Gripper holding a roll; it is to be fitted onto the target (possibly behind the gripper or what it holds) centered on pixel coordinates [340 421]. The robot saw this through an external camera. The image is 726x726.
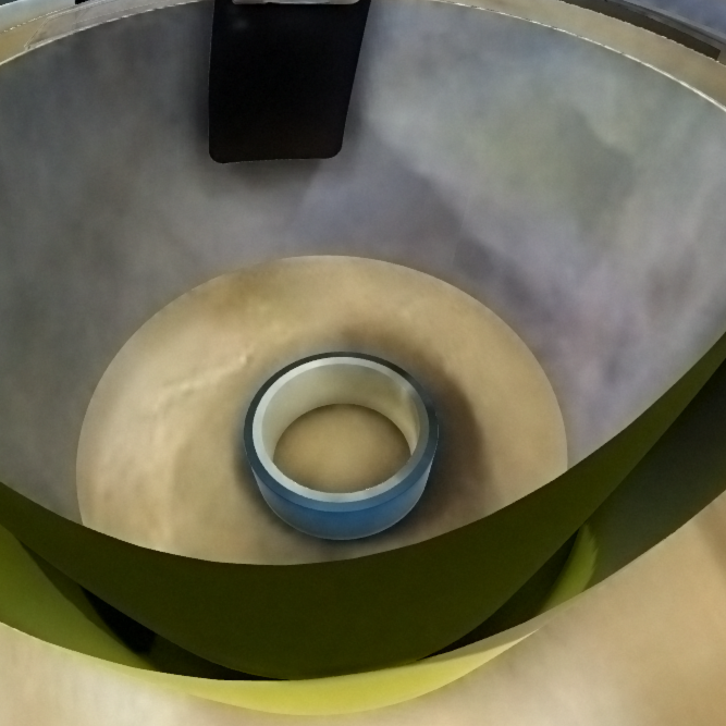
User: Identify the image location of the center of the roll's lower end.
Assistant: [315, 405]
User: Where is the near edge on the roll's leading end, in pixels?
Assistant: [349, 713]
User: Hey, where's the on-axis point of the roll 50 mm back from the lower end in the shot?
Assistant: [316, 42]
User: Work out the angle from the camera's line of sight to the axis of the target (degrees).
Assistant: 36°
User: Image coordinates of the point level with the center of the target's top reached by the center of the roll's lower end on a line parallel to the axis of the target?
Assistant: [319, 444]
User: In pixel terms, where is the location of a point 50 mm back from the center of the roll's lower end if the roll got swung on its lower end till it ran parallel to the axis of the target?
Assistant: [312, 41]
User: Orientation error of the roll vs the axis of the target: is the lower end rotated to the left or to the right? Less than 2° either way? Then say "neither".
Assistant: neither
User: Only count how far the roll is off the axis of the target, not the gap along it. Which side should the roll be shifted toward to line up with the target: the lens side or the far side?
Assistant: the far side
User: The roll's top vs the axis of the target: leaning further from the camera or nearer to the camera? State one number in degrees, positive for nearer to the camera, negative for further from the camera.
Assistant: 0
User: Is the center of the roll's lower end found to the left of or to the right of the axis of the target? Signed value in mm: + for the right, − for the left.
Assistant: -4
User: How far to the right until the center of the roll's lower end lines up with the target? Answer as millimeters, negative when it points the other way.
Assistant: 4
